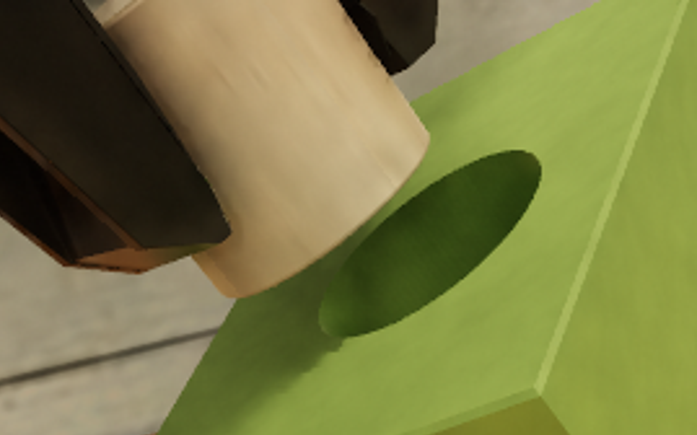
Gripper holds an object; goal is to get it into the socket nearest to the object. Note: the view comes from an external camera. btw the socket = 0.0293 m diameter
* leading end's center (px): (325, 215)
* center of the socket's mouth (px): (426, 242)
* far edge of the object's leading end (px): (309, 191)
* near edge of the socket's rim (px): (460, 281)
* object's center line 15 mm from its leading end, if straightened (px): (236, 103)
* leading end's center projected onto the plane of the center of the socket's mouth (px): (367, 268)

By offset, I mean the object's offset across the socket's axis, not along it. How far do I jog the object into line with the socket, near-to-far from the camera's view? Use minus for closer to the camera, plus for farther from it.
-5 mm

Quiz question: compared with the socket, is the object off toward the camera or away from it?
Away from it

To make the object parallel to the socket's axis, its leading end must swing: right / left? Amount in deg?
2° right

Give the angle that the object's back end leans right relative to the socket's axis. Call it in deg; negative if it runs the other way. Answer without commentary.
2

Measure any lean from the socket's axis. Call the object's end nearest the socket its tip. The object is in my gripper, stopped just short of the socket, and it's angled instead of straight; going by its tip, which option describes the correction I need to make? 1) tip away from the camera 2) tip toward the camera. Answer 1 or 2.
1

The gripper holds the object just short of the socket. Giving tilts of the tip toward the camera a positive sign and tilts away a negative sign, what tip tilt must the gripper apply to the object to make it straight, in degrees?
-4°
